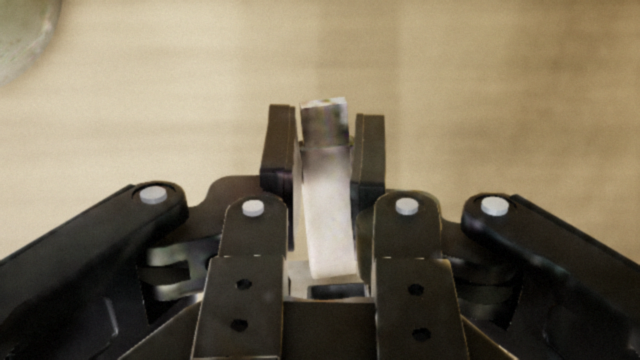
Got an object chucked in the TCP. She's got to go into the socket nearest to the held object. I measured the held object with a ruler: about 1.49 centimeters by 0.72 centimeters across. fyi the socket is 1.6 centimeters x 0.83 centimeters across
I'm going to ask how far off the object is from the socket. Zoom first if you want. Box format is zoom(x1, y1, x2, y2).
zoom(230, 90, 500, 360)
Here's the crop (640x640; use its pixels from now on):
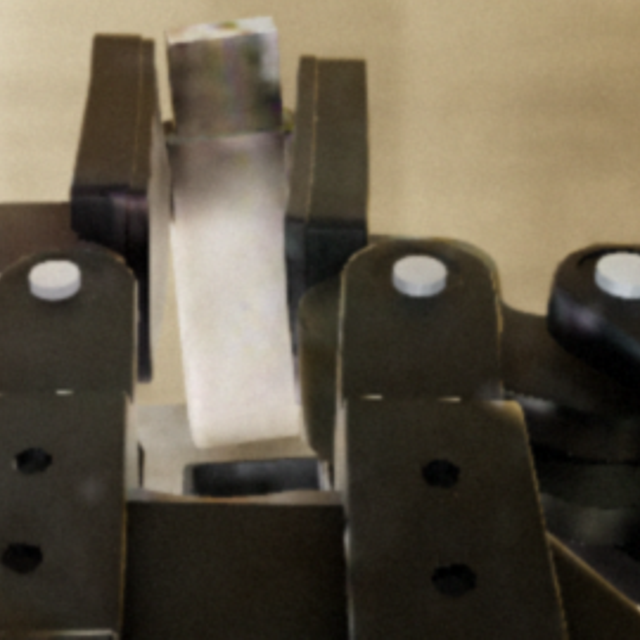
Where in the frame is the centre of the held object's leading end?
[252, 431]
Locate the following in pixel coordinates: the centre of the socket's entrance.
[256, 484]
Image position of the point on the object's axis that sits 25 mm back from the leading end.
[239, 257]
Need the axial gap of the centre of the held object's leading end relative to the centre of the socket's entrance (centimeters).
0.33
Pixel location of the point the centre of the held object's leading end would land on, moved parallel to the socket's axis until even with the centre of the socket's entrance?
[254, 451]
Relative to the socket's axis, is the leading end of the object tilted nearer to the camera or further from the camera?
nearer
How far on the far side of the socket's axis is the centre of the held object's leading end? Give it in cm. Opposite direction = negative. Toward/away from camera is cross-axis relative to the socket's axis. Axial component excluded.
0.62
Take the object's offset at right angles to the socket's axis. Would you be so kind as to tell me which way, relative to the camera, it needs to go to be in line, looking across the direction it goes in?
Toward the camera
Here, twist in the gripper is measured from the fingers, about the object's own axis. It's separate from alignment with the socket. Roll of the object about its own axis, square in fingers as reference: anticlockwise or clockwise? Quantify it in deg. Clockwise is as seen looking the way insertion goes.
9.4 degrees anticlockwise
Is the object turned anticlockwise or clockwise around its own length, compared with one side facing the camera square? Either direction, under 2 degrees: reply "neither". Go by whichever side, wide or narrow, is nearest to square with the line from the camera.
anticlockwise
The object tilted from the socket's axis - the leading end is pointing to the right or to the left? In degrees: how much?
1.4 degrees left
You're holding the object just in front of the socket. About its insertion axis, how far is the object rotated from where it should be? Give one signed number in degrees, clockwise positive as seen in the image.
-9.1°
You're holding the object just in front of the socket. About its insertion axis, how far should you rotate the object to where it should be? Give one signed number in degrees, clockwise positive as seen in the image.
+9.1°
